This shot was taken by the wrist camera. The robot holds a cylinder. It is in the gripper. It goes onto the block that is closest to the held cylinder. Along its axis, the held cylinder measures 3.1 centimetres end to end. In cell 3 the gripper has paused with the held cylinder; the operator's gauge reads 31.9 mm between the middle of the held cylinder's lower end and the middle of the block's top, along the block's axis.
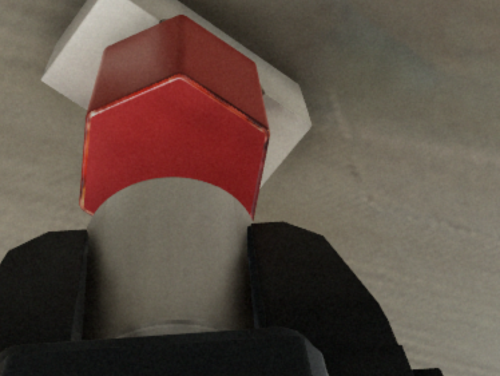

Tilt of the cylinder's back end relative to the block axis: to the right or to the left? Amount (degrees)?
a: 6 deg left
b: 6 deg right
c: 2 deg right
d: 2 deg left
c

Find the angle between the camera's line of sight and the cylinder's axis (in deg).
43 deg

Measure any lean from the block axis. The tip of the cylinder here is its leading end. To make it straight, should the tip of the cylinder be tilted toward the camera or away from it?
The tip should be tilted 12° away from the camera.

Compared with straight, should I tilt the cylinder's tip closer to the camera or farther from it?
Farther from the camera.

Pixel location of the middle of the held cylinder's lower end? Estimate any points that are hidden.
(171, 241)

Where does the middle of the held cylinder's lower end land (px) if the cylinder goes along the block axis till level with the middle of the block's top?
(173, 158)

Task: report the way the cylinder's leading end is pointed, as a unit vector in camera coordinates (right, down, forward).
[-0.05, -0.52, 0.85]

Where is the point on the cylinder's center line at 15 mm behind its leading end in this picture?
(172, 309)

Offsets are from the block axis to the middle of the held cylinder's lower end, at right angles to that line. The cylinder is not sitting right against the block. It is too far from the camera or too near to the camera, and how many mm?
Too near to the camera, by 2.9 mm.

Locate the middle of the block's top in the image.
(173, 171)

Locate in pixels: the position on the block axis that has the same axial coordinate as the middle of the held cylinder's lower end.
(170, 256)

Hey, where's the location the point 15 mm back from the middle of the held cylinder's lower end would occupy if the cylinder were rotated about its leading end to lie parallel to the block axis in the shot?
(169, 293)

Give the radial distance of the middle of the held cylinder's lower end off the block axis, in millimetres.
2.9 mm
